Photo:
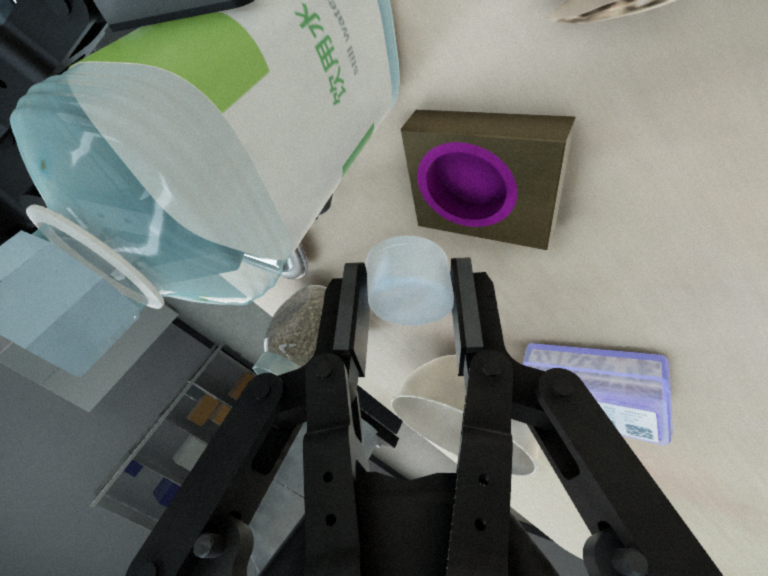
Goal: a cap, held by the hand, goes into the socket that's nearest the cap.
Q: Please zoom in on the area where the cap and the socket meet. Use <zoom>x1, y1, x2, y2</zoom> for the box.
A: <zoom>310, 90, 590, 370</zoom>
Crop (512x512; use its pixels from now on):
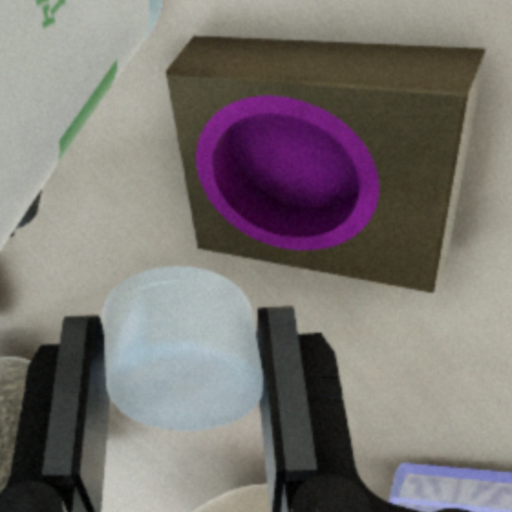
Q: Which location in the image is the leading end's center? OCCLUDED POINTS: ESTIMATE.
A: (176, 317)
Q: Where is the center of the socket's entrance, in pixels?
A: (282, 180)
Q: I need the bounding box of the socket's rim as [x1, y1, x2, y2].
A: [212, 113, 359, 237]
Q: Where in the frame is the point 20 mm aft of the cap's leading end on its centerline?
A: (176, 394)
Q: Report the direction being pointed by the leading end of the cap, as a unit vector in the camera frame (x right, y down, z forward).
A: [0.04, -0.81, 0.59]
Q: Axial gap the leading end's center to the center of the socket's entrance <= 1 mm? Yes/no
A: no
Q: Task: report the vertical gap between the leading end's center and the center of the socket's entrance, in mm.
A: 42 mm
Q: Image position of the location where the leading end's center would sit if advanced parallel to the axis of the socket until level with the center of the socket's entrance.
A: (249, 193)
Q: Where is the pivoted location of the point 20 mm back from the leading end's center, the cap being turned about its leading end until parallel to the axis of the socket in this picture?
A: (135, 387)
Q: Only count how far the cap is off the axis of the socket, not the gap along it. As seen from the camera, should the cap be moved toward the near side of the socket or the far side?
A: near
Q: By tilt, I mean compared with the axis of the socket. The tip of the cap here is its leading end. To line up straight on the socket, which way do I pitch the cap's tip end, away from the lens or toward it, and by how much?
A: Toward the lens, 9°
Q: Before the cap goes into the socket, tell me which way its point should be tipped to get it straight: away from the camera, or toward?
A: Toward
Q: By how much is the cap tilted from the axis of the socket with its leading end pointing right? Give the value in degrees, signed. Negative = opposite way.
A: -23
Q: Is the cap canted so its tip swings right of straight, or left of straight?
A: Left
